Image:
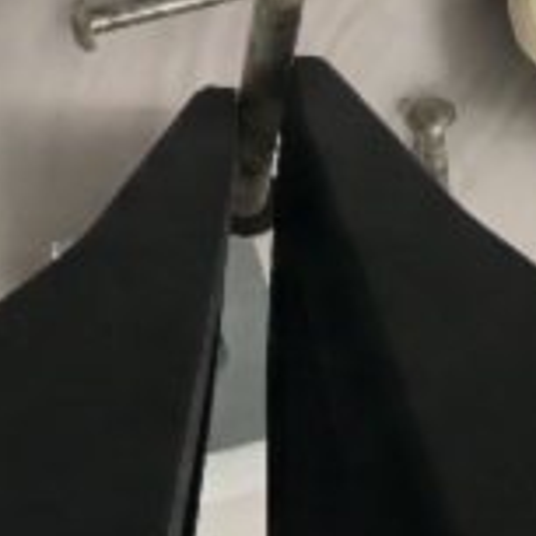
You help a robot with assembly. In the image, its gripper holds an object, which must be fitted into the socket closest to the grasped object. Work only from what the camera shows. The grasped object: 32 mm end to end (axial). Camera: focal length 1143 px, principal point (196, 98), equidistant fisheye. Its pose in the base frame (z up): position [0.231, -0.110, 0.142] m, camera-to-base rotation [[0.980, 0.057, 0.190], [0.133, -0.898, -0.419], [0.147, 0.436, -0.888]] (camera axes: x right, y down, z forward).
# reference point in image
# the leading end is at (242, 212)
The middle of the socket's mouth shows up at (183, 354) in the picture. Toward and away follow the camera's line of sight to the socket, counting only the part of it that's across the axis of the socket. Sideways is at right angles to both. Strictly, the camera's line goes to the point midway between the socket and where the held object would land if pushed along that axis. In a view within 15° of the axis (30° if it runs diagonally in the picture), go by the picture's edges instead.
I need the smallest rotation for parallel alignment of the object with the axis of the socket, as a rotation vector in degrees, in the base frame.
[3, 4, -6]
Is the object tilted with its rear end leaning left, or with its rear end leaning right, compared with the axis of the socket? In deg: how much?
Left, 8°
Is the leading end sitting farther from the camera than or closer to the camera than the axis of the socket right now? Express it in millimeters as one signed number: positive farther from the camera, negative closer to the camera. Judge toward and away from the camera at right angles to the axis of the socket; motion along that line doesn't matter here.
+2.8
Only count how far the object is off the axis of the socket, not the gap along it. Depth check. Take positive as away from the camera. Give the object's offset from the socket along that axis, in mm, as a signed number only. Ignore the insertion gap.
+2.8
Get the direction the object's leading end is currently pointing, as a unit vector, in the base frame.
[0.14, -0.86, -0.49]
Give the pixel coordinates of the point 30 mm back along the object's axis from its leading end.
(276, 10)
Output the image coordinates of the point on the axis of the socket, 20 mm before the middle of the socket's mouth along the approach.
(217, 291)
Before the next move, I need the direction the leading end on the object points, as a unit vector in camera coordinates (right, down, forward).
[-0.05, 0.57, 0.82]
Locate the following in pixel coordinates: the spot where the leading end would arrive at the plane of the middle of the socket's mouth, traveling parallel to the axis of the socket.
(184, 329)
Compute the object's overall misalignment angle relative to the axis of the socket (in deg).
8°
